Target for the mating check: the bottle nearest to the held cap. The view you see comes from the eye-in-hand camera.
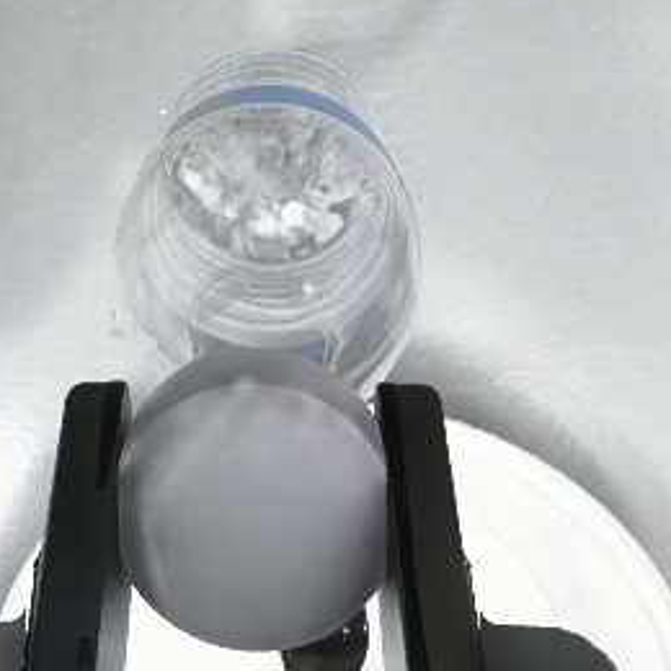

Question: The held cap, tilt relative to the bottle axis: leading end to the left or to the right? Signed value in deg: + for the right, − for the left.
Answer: 0
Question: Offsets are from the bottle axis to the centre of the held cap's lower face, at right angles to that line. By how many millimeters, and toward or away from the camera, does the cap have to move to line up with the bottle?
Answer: 6.8 mm away from the camera.
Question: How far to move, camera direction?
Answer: 6.8 mm away from the camera.
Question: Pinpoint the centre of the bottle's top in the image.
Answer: (262, 358)
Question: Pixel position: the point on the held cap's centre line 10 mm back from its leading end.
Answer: (253, 513)
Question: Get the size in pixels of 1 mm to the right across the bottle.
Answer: 6.4
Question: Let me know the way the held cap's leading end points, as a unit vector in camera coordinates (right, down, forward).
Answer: [0.07, -0.16, 0.98]
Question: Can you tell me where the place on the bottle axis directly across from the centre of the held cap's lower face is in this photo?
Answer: (254, 530)
